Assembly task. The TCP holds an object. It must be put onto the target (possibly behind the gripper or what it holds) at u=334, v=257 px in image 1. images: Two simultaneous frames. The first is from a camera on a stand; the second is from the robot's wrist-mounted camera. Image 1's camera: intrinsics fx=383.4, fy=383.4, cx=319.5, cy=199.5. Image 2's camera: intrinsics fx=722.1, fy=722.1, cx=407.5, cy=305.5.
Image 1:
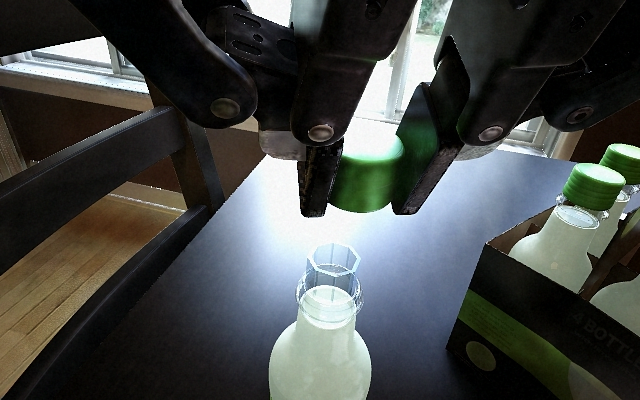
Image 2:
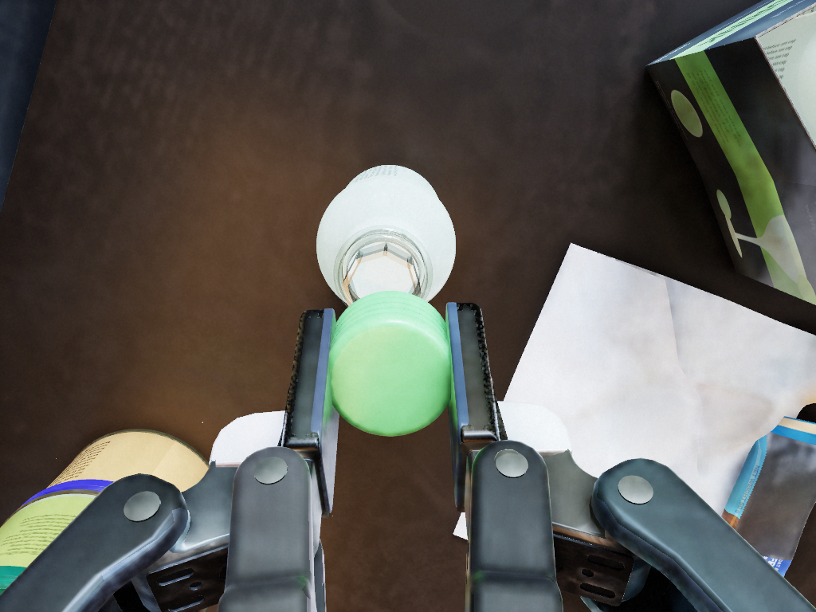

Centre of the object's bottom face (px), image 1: (355, 188)
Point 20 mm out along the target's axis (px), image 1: (339, 215)
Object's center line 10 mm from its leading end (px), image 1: (359, 162)
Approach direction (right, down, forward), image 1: [-0.08, 0.83, 0.55]
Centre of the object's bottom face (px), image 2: (391, 345)
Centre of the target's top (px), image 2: (381, 290)
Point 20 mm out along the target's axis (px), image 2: (379, 308)
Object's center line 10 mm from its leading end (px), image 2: (390, 364)
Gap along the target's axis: 33.9 mm
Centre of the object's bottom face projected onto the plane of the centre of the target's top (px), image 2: (392, 307)
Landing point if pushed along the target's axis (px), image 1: (343, 266)
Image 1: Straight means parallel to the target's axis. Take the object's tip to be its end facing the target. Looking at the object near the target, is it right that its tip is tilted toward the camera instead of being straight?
No
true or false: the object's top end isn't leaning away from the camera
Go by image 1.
true
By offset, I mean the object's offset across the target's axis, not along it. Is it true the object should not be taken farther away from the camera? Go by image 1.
No
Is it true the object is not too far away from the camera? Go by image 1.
Yes
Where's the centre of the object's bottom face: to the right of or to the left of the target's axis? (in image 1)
Right
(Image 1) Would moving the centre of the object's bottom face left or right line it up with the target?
Left
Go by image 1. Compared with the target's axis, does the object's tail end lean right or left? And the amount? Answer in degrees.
1° right
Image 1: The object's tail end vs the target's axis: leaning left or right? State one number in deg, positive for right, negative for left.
1
